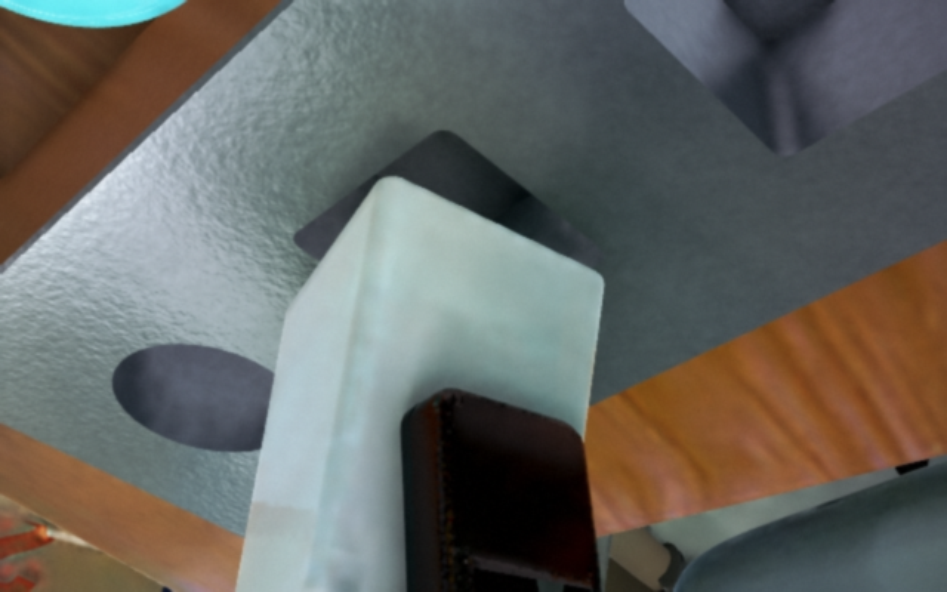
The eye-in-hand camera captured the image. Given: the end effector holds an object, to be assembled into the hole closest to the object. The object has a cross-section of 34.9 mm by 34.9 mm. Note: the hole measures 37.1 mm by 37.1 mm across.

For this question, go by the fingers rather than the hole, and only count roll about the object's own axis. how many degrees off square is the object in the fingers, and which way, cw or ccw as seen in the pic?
8° ccw
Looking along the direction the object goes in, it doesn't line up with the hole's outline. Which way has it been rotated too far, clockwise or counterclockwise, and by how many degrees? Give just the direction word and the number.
counterclockwise 15
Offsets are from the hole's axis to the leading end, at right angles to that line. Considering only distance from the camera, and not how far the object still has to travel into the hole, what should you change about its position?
Move it farther from the camera
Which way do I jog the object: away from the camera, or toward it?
away
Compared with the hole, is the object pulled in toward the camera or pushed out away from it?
Pulled in
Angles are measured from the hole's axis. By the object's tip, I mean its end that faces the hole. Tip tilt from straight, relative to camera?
2° away from the camera.
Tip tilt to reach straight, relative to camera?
2° toward the camera.
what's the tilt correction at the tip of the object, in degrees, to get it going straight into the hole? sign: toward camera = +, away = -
+2°
